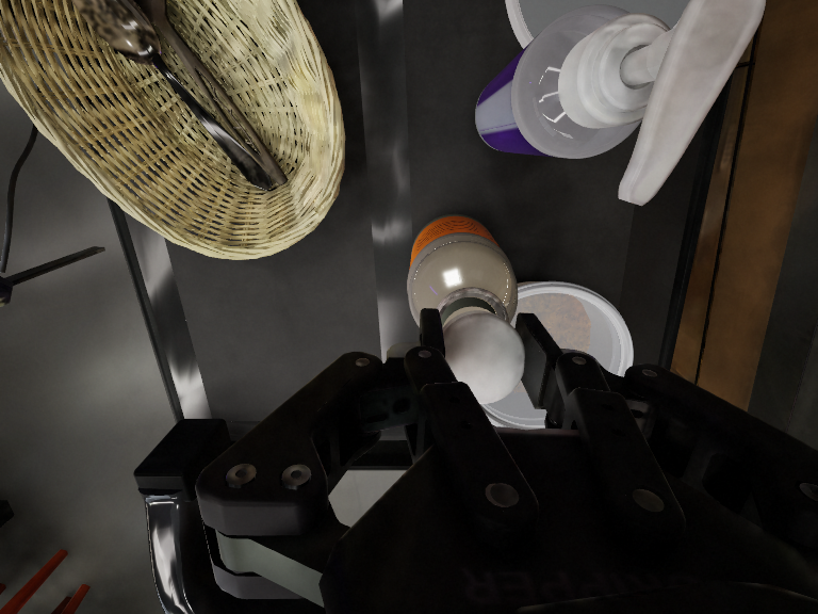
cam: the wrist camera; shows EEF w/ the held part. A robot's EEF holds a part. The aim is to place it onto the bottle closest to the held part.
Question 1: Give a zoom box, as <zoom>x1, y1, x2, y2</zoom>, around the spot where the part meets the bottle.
<zoom>380, 260, 540, 420</zoom>
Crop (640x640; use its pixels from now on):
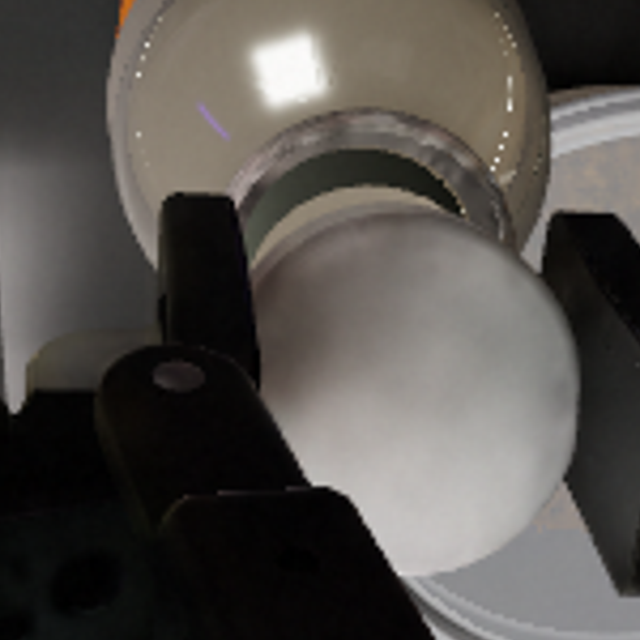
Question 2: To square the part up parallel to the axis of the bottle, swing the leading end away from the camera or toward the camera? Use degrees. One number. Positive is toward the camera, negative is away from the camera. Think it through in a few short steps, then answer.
Leading end at (388, 378)
10 mm back along its center line: (403, 401)
If it were straight, that would be at (400, 429)
The difference has a component of 24.6 px toward the camera
At about 9.34 px/mm, that's 24.6 / 9.34 = 2.6 mm
Its rear end leans asin(2.6 / 10) = 15° that way, so its leading end points away from the camera
So: 15
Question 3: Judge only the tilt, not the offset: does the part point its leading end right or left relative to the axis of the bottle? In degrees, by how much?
Left, 5°
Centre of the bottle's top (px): (366, 269)
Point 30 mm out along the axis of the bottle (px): (397, 399)
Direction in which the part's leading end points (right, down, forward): [0.03, -0.10, 0.99]
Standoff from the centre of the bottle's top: 24.3 mm
